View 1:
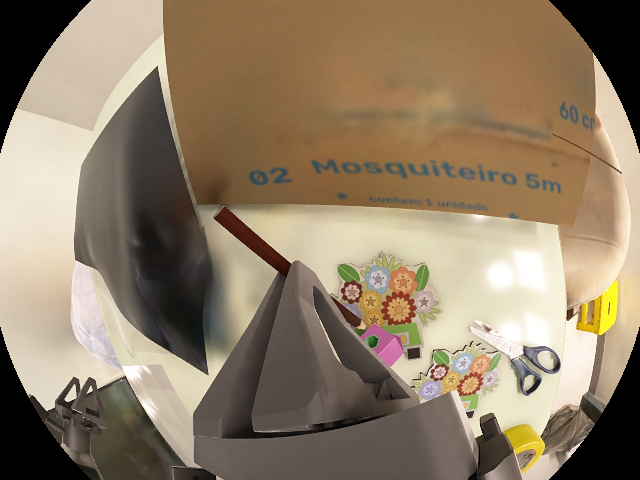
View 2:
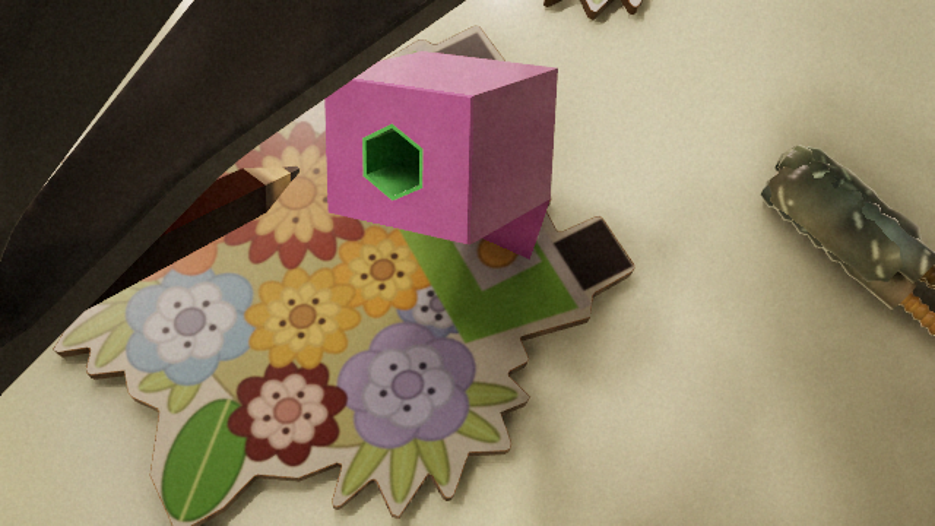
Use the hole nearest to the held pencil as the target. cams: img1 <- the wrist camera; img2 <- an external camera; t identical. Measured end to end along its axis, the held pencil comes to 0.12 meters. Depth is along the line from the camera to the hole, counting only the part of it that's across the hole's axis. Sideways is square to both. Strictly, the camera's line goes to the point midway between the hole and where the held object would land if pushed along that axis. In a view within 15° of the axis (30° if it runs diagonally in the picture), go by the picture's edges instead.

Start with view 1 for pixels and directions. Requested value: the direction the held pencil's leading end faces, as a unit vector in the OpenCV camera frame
[0.60, 0.61, 0.52]

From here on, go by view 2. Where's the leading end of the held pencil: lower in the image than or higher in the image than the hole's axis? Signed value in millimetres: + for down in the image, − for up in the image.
-4

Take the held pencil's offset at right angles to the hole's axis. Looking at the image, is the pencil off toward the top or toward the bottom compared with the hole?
It's off toward the top of the image.

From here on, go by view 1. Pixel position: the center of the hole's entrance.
(371, 342)

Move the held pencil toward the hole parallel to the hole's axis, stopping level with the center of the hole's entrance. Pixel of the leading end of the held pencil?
(376, 342)

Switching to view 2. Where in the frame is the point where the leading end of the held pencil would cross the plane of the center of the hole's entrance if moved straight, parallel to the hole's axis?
(381, 140)

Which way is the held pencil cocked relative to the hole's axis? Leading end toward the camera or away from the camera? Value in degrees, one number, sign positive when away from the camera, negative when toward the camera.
10

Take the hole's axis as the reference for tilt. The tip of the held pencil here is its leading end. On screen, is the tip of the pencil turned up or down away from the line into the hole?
up

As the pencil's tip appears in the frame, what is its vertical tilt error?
Tip tilted up

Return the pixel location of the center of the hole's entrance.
(392, 162)

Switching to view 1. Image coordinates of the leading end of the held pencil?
(366, 329)

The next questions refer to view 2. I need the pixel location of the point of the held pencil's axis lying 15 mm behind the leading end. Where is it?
(242, 196)

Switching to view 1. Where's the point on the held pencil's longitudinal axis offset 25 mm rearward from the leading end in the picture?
(348, 316)

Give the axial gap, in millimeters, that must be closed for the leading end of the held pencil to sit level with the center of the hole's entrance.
21 mm

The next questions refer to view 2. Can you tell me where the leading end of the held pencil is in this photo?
(298, 169)
